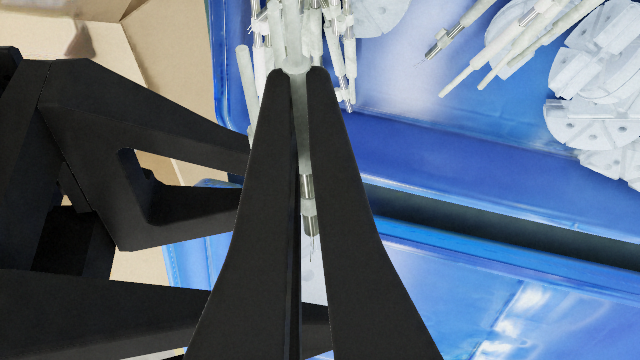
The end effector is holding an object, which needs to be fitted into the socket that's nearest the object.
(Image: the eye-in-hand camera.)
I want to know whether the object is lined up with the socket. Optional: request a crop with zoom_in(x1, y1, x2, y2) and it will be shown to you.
zoom_in(220, 180, 370, 330)
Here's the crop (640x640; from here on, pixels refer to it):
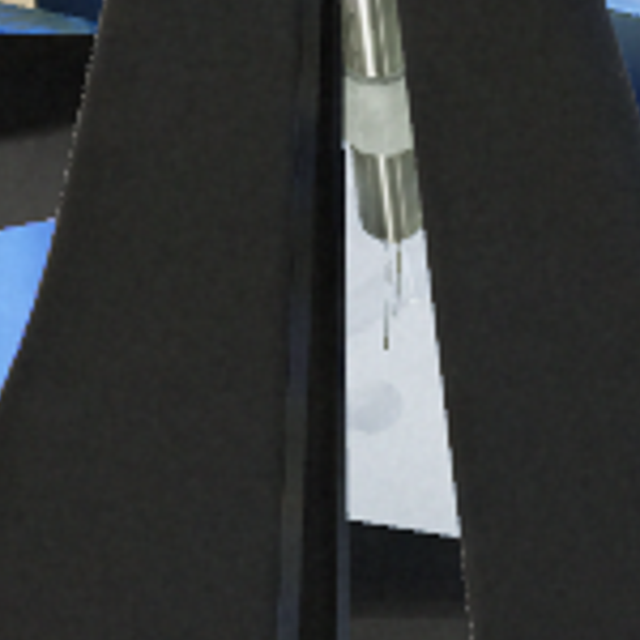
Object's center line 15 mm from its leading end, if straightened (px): (368, 170)
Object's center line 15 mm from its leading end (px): (375, 174)
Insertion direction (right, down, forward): [0.07, 0.61, 0.79]

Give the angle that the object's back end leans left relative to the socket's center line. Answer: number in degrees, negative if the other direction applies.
-1

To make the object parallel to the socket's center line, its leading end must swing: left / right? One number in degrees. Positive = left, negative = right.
-1

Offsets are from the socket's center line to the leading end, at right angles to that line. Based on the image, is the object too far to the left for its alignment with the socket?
No

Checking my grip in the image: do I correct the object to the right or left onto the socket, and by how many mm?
Left, 1.7 mm
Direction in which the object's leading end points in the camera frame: [0.04, 0.60, 0.80]
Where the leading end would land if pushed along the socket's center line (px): (408, 448)
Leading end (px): (391, 332)
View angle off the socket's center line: 30 degrees

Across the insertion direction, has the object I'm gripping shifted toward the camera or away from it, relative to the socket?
It has shifted toward the camera.
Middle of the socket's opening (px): (371, 409)
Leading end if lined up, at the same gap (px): (352, 292)
